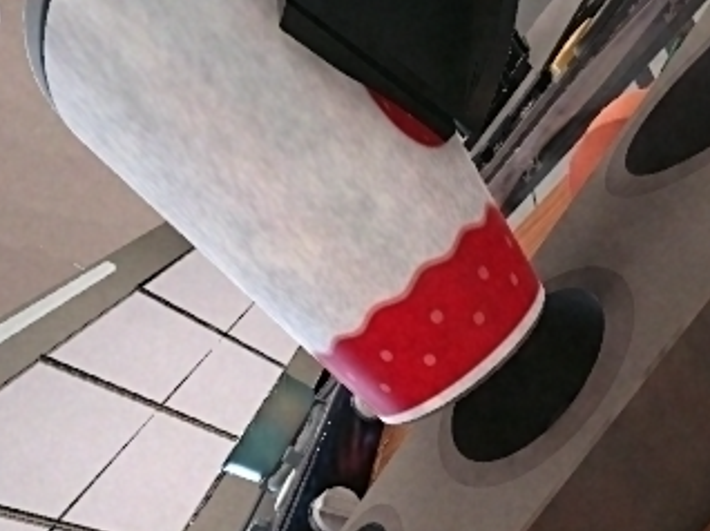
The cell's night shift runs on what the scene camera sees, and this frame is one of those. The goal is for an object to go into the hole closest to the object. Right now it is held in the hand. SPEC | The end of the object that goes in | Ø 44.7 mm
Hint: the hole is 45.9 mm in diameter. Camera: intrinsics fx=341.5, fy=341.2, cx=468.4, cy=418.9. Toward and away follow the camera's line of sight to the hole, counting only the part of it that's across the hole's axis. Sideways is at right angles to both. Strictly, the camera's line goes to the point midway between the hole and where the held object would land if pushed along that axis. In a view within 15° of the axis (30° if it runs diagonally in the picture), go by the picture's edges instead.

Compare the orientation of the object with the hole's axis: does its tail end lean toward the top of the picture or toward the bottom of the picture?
Up
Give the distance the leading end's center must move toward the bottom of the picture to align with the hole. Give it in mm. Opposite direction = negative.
-4.2
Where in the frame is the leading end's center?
(457, 352)
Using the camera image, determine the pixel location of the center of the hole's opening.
(514, 371)
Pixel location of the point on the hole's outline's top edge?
(577, 288)
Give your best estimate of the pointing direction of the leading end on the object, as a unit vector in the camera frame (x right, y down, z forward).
[0.59, 0.67, 0.46]
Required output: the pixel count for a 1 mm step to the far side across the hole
2.1
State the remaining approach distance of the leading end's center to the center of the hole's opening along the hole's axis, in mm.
13.5 mm
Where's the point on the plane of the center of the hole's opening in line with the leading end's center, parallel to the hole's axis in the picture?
(500, 384)
